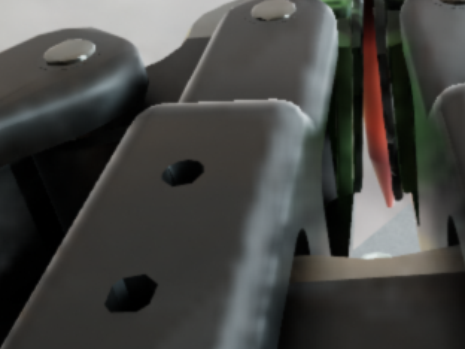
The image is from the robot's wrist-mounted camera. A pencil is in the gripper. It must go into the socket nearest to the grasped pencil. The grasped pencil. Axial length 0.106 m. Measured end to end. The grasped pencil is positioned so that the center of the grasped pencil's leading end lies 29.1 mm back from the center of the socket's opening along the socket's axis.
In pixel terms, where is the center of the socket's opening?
(378, 272)
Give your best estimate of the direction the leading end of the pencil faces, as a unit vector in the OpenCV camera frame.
[0.08, 0.75, 0.66]
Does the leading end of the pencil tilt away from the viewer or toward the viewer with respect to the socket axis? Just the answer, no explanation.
Away
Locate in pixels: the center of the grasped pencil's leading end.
(390, 206)
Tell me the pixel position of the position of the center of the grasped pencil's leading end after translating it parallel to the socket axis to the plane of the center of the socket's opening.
(379, 287)
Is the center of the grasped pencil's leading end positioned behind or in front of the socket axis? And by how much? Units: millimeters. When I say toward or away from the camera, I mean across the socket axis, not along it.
In front, 4.3 mm
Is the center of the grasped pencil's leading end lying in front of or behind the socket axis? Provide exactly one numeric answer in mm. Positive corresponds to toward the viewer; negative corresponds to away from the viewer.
4.3
